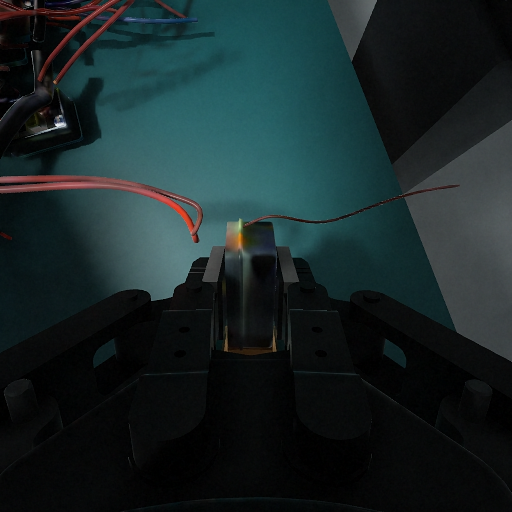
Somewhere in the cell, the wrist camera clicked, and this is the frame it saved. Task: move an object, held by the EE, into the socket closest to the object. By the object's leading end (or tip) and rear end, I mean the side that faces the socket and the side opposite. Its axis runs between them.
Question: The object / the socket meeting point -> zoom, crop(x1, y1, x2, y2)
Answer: crop(90, 120, 390, 420)
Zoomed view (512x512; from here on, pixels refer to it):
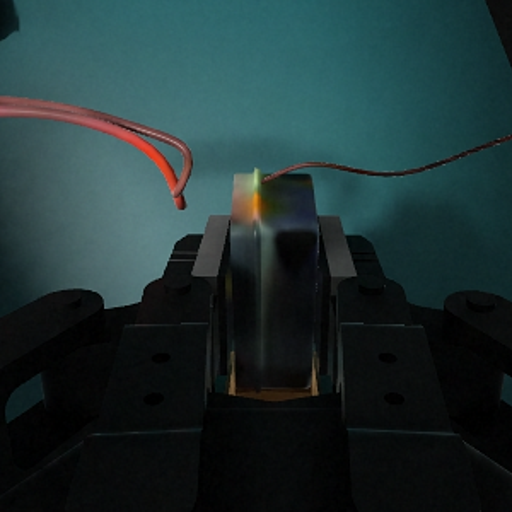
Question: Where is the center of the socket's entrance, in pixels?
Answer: (273, 377)
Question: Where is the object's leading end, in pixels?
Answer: (272, 358)
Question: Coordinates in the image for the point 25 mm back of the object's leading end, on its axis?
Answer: (272, 279)
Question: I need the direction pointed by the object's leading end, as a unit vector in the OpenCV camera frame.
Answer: [-0.01, 0.83, 0.55]
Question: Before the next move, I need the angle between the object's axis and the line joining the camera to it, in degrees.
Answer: 46
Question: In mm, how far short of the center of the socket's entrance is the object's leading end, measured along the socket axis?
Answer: 5.3 mm
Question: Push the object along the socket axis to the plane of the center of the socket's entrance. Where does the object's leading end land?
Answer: (272, 377)
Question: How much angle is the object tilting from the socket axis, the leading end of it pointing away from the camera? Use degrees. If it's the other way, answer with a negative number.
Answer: 19
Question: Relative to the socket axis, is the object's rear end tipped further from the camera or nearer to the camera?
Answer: nearer
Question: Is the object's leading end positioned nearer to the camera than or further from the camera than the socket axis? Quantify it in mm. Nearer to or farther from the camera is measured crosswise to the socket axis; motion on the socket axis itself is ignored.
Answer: 0.3 mm nearer
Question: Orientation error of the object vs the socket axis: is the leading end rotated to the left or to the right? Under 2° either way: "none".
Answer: none
